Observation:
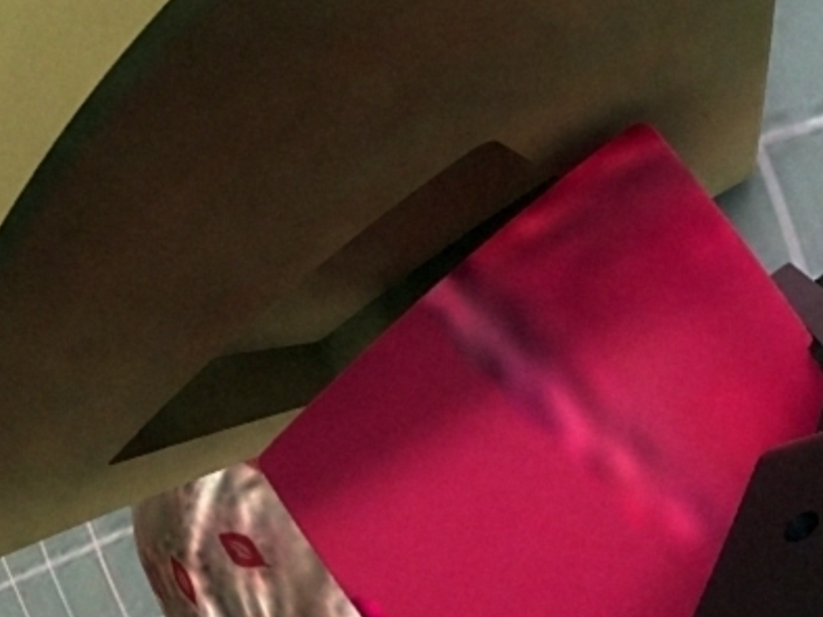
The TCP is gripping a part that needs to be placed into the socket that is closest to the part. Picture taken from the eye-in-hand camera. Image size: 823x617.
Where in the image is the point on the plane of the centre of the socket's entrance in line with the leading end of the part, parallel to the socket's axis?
[488, 268]
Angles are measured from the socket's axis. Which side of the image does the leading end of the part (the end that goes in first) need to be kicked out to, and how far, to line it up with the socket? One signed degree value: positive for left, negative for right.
-6°
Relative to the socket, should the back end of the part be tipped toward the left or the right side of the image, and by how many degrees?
Toward the left side, 6 degrees
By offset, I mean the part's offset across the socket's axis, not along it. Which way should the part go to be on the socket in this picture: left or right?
left
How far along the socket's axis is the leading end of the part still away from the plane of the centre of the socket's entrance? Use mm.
6.9 mm
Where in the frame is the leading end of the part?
[507, 302]
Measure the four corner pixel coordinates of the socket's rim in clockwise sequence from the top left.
[103, 468], [490, 136], [617, 217], [348, 394]
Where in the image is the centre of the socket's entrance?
[387, 316]
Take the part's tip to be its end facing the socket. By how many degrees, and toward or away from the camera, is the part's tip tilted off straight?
4 degrees, away from the camera.
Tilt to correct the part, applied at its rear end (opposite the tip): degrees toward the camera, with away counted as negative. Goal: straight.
-4°
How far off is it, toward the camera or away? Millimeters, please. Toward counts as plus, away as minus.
-6.7 mm
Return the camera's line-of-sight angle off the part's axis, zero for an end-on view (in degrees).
78
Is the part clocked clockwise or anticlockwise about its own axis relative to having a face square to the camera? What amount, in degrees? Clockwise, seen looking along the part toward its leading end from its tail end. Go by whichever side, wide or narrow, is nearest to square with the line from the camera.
16 degrees anticlockwise
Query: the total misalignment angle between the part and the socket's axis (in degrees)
7
